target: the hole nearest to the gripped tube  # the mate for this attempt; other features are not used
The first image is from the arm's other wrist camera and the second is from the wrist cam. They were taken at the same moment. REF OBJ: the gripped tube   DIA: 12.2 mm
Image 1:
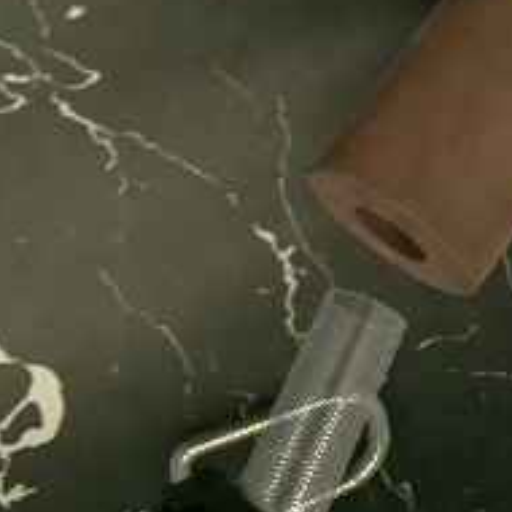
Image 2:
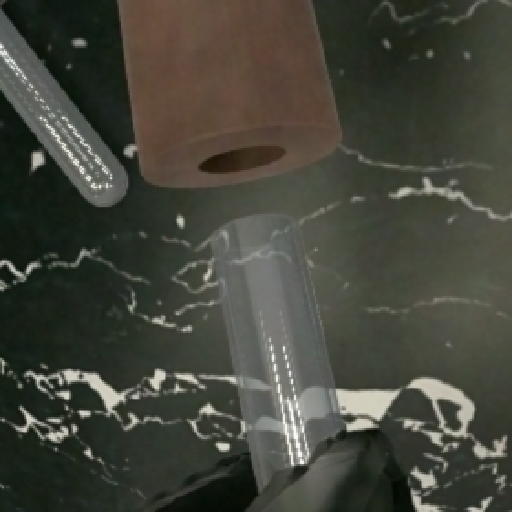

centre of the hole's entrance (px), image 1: [390, 235]
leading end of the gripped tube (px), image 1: [366, 310]
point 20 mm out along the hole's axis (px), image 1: [308, 346]
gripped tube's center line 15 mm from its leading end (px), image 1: [322, 407]
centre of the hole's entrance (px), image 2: [242, 160]
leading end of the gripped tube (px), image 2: [254, 232]
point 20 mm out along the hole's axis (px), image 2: [268, 295]
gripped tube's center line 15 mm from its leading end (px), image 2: [276, 339]
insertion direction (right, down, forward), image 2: [-0.19, -0.98, 0.10]
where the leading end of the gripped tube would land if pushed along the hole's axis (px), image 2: [239, 152]
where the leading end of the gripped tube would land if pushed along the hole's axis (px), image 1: [412, 246]

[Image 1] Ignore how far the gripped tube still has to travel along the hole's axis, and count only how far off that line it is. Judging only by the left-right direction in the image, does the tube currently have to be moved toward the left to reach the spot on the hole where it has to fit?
Yes

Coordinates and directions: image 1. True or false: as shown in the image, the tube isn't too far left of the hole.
True

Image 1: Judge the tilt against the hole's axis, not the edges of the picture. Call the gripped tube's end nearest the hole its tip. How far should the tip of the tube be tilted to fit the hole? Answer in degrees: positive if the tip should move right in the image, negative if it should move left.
+11°

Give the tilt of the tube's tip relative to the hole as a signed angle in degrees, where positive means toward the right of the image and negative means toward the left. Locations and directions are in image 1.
-11°

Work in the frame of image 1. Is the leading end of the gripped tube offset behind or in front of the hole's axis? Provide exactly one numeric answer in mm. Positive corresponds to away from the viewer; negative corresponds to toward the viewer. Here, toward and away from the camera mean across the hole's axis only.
-2.7

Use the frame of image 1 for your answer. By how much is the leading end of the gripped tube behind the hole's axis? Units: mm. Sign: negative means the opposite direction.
-2.7

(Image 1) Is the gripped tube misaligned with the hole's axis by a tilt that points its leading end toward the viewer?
no

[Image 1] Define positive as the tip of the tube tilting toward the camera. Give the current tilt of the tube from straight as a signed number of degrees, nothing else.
-7
